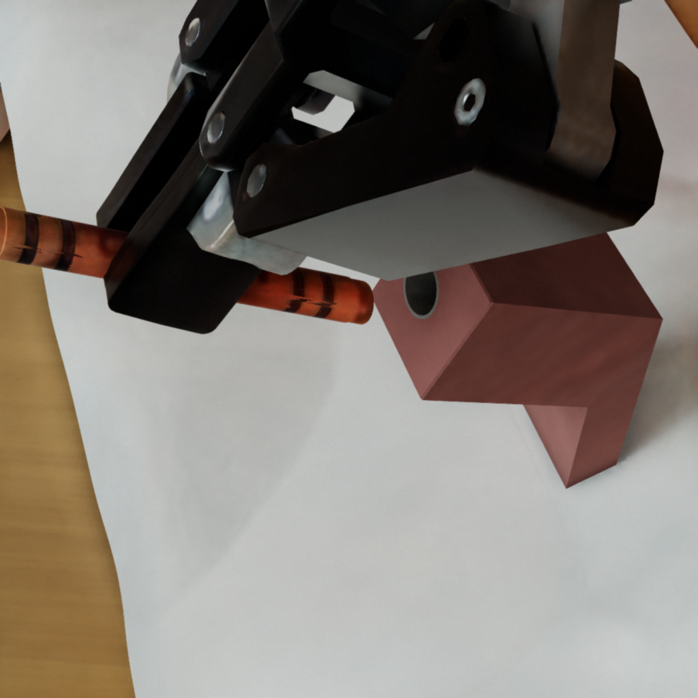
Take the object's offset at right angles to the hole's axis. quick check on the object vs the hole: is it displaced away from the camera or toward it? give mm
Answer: toward the camera, 7 mm
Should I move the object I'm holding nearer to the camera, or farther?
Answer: I should move it farther.
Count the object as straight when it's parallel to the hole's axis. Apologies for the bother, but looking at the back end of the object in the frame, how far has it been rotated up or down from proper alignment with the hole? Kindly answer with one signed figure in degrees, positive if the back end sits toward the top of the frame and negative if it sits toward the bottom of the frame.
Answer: +5.0°
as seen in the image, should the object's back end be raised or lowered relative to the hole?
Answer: it should be lowered.
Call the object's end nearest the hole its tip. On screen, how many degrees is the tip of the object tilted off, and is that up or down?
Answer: 5.0°, down
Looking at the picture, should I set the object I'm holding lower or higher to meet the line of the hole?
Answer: higher
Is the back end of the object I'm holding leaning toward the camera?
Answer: No.
